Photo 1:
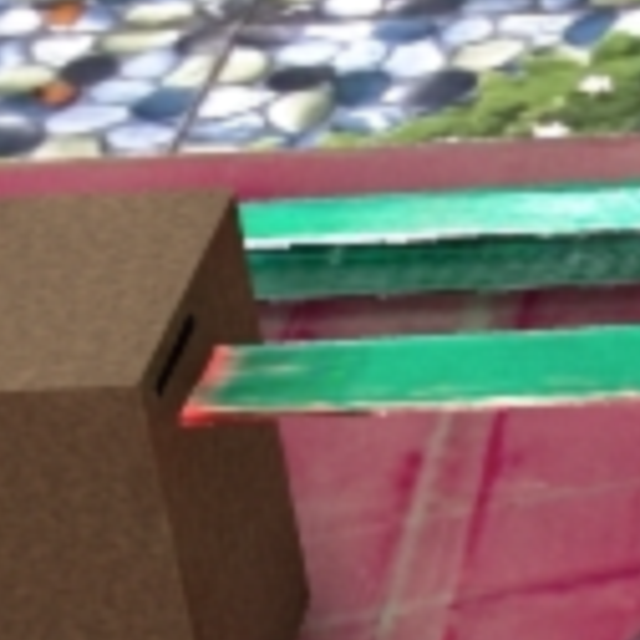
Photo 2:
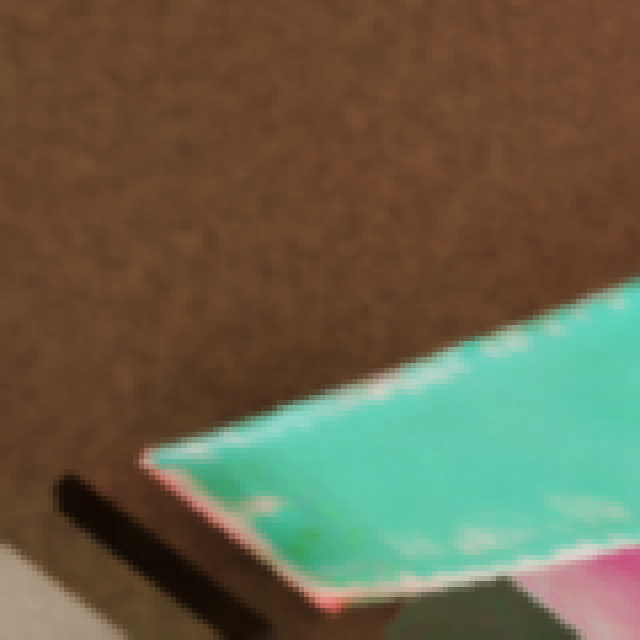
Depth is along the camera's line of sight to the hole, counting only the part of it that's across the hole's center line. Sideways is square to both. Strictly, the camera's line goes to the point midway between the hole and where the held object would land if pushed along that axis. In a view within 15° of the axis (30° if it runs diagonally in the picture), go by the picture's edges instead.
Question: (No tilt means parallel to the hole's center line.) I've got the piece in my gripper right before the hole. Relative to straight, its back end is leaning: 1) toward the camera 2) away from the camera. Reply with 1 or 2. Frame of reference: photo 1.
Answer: 1
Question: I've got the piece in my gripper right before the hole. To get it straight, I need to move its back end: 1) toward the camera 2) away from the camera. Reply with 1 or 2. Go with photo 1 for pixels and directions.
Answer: 2
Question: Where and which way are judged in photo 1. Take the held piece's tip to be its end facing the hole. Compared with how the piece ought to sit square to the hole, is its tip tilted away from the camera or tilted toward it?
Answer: Away from the camera
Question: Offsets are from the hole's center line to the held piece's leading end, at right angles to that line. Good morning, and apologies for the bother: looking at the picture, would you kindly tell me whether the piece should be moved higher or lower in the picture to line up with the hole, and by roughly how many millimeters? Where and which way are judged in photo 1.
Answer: Higher, by 3.9 mm
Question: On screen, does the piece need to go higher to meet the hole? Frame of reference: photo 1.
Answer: Yes
